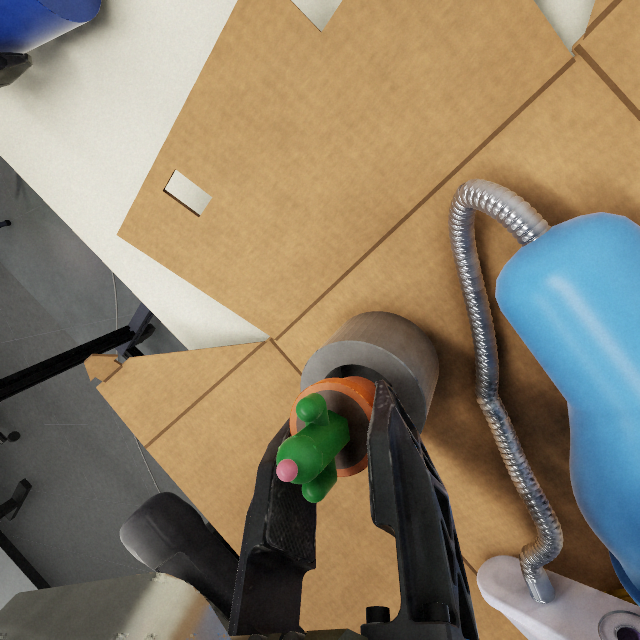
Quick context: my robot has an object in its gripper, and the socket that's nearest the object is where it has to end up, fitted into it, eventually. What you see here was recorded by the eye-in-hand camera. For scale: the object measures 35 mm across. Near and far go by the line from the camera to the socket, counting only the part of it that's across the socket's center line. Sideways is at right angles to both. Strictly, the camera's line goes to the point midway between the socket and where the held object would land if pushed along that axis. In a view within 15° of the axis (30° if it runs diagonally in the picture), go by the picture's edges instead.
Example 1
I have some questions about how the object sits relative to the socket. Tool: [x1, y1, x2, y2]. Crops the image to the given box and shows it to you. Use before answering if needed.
[180, 280, 530, 630]
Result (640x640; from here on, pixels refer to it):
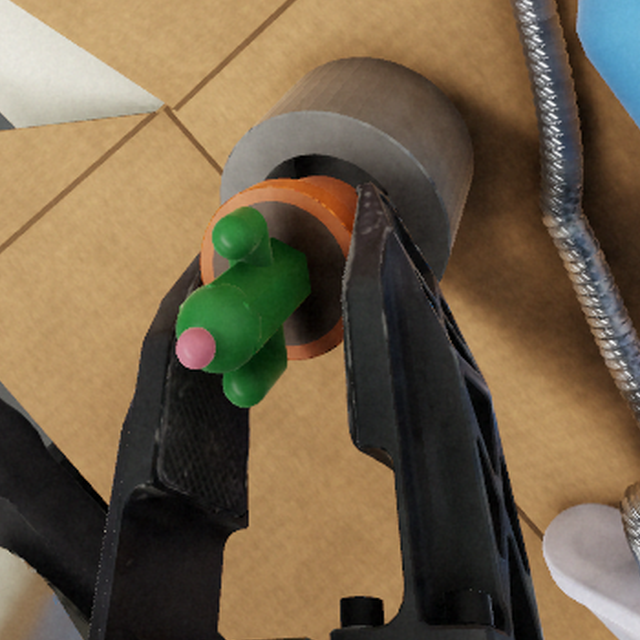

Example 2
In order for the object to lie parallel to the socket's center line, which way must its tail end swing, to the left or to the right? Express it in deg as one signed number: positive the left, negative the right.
-7

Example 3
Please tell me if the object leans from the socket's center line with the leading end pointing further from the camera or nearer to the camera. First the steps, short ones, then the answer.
Leading end at [323, 232]
50 mm back along its center line: [232, 314]
If it were straight, that would be at [232, 386]
The difference has a component of 49.6 px nearer to the camera
At about 4.03 px/mm, that's 49.6 / 4.03 = 12.3 mm
Its tail end leans asin(12.3 / 50) = 14° that way, so its leading end points further from the camera
Answer: Further

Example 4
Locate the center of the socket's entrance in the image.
[327, 222]

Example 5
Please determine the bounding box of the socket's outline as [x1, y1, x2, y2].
[257, 154, 402, 287]

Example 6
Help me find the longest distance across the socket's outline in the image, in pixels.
155

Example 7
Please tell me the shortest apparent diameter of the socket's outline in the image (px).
122

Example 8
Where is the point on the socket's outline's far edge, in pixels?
[297, 272]

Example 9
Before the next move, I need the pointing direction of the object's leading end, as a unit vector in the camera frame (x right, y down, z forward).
[0.40, -0.07, 0.91]

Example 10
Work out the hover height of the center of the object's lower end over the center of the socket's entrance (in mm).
4.2

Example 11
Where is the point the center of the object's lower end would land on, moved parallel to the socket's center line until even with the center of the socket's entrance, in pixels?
[329, 223]
